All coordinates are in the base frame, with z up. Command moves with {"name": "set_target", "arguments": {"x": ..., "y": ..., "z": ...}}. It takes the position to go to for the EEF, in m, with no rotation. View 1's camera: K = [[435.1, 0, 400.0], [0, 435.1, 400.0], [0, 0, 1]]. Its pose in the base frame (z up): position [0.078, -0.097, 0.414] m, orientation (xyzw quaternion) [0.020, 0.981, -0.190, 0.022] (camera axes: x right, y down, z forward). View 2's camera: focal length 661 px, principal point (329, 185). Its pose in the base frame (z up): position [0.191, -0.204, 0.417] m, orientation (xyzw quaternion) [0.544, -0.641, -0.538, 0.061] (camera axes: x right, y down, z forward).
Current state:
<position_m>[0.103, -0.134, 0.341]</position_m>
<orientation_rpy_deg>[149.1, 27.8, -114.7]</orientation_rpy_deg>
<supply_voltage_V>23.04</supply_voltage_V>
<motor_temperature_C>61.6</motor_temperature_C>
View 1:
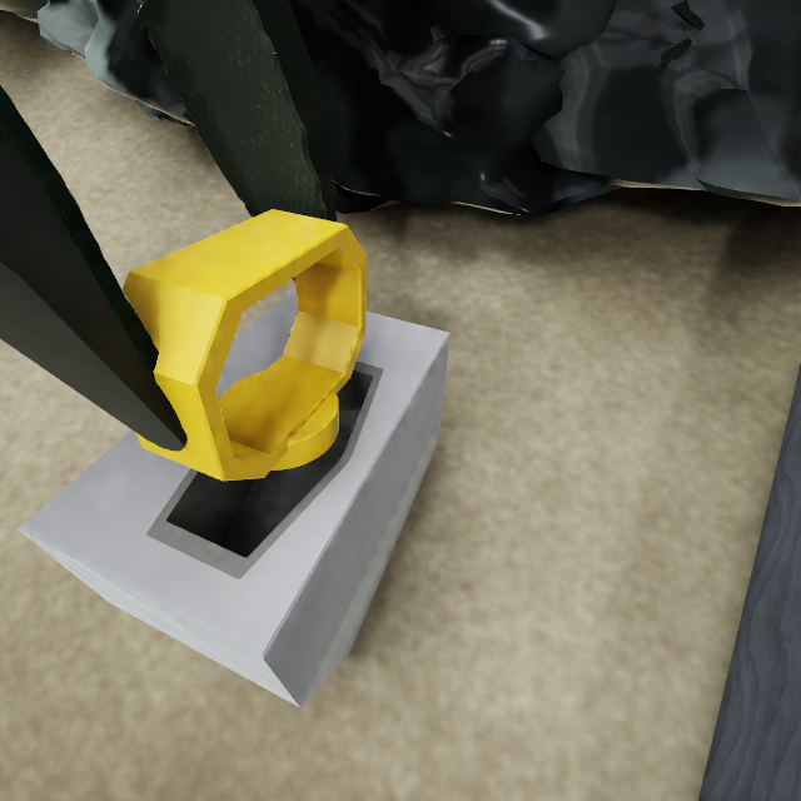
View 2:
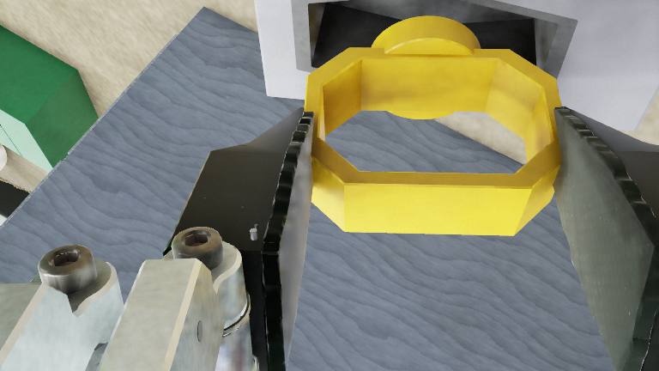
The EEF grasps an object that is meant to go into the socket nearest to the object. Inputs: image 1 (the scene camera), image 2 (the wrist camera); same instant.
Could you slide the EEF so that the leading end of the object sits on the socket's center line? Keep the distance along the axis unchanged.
{"name": "set_target", "arguments": {"x": 0.103, "y": -0.134, "z": 0.341}}
